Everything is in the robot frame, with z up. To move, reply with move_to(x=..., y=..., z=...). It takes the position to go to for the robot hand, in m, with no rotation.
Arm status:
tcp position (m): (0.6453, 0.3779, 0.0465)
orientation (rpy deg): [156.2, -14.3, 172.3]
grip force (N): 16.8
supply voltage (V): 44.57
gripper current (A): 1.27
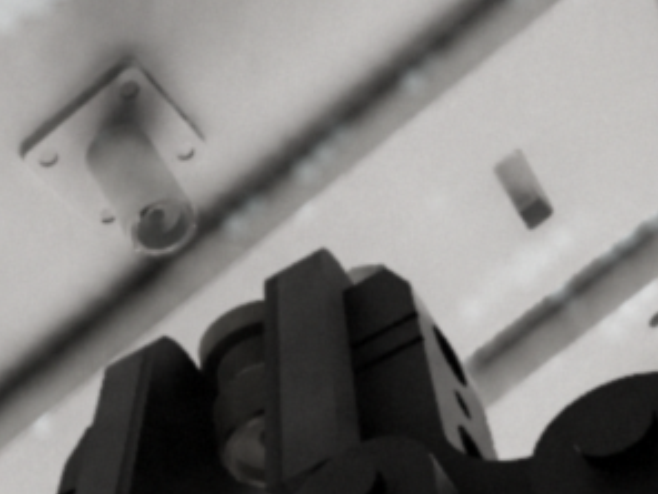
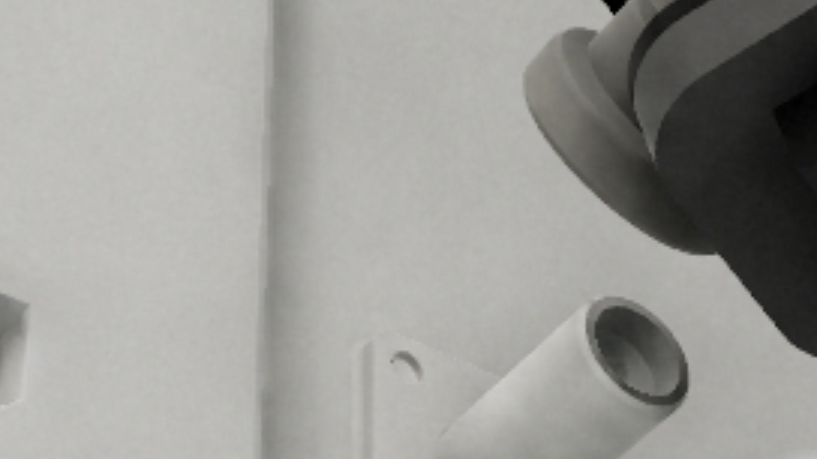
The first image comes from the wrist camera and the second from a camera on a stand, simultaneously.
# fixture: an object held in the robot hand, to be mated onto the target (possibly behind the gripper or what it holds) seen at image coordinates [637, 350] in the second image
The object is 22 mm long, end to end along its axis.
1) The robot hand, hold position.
move_to(x=0.6453, y=0.3779, z=0.0465)
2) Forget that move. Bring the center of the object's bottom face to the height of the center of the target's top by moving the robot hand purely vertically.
move_to(x=0.6453, y=0.3779, z=0.0333)
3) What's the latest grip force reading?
16.8 N
